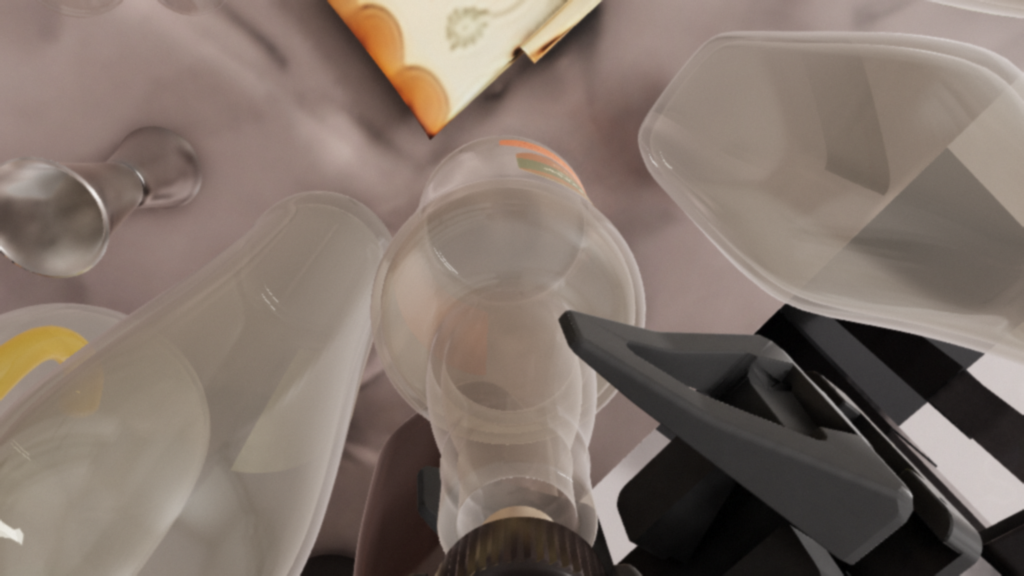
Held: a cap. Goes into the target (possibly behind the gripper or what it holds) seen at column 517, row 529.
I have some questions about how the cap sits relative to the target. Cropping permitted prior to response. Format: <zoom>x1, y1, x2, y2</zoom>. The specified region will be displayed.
<zoom>380, 316, 640, 576</zoom>
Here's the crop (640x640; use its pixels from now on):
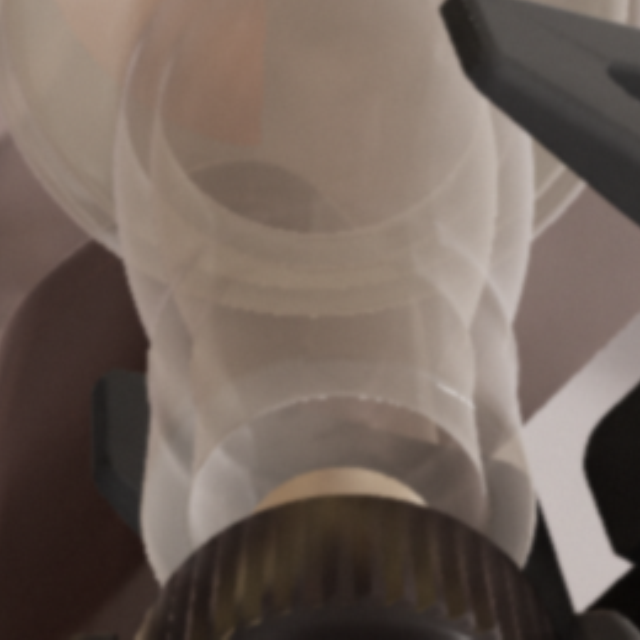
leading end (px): (341, 557)
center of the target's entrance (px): (339, 526)
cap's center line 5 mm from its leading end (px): (343, 598)
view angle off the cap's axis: 32°
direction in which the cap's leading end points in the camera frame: [-0.01, -0.20, 0.98]
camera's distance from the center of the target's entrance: 13.4 cm
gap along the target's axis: 5.1 mm
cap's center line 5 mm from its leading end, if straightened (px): (344, 608)
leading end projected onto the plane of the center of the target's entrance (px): (339, 508)

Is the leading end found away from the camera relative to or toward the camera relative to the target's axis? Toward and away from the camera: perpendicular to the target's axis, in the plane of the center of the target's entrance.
toward

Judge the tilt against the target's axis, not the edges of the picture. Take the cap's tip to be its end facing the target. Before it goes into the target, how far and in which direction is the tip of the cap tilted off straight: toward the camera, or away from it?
10° away from the camera
